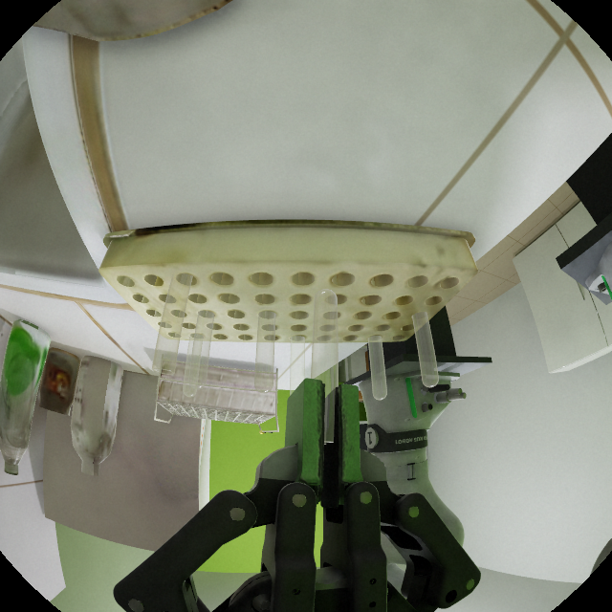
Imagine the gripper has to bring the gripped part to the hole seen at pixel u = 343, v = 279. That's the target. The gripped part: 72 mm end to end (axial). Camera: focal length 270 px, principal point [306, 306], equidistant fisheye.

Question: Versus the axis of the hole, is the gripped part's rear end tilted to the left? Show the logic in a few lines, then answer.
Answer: Leading end at [325, 291]
30 mm back along its center line: [325, 345]
If it were straight, that would be at [328, 348]
The difference has a component of 2.8 px to the left
At about 2.26 px/mm, that's 2.8 / 2.26 = 1.2 mm
Its rear end leans asin(1.2 / 30) = 2° that way, so its leading end points to the right
So: yes
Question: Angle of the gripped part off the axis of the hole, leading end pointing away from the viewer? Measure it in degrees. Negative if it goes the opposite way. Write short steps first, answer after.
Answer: Leading end at [325, 291]
30 mm back along its center line: [325, 345]
If it were straight, that would be at [328, 348]
The difference has a component of 2.9 px toward the viewer
At about 0.72 px/mm, that's 2.9 / 0.72 = 4.0 mm
Its rear end leans asin(4.0 / 30) = 8° that way, so its leading end points away from the viewer
So: 8
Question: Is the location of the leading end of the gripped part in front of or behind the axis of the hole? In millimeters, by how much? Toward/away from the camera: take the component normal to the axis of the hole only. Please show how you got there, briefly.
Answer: Leading end at [325, 291], hole at [343, 279]
Gap along the axis ≈ 7.5 mm
Pushed straight in, it lands at [325, 278]
Its miss has a component of 2.6 px toward the viewer
Scale that way ≈ 1.06 px/mm
Offset = 2.6 / 1.06 = 2.5 mm
So: in front, 2.5 mm
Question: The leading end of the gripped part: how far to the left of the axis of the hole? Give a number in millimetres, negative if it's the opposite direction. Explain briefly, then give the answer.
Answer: Leading end at [325, 291], hole at [343, 279]
Gap along the axis ≈ 7.5 mm
Pushed straight in, it lands at [325, 278]
Its miss has a component of 18.3 px to the left
Scale that way ≈ 1.95 px/mm
Offset = 18.3 / 1.95 = 9.4 mm
So: 9.4
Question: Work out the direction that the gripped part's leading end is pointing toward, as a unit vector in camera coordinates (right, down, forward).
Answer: [0.05, -0.82, 0.57]
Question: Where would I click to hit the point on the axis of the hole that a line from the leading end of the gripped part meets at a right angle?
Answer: [344, 292]
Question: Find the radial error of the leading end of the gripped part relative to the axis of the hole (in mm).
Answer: 9.7 mm
